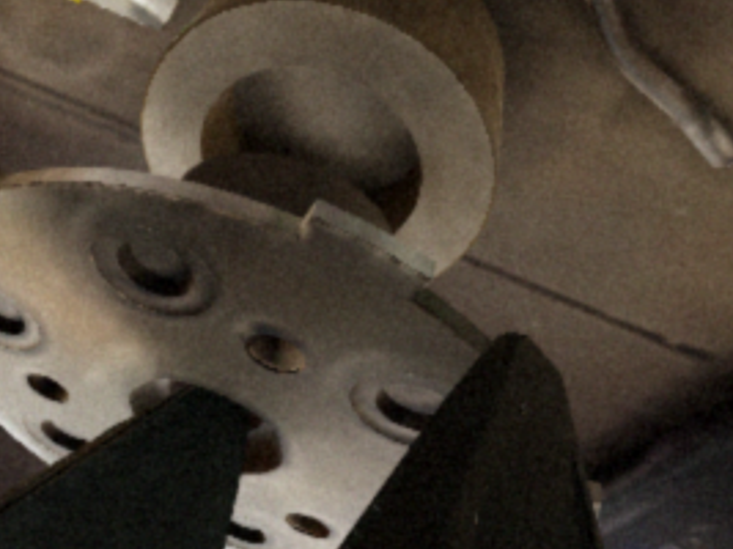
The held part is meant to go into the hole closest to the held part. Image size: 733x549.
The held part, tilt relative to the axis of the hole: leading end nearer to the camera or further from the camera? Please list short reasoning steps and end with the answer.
Leading end at (280, 239)
30 mm back along its center line: (230, 364)
If it were straight, that would be at (234, 352)
The difference has a component of 13.5 px further from the camera
At about 3.58 px/mm, that's 13.5 / 3.58 = 3.8 mm
Its tail end leans asin(3.8 / 30) = 7° that way, so its leading end points nearer to the camera
Answer: Nearer
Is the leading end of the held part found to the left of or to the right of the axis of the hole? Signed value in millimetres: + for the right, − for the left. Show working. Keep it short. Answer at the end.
Leading end at (280, 239), hole at (306, 167)
Gap along the axis ≈ 26.4 mm
Pushed straight in, it lands at (311, 166)
Its miss has a component of 4.2 px to the right
Scale that way ≈ 4.34 px/mm
Offset = 4.2 / 4.34 = 1.0 mm
Answer: 1.0
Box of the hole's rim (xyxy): [200, 66, 421, 254]
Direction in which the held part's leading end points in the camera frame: [0.33, -0.63, 0.70]
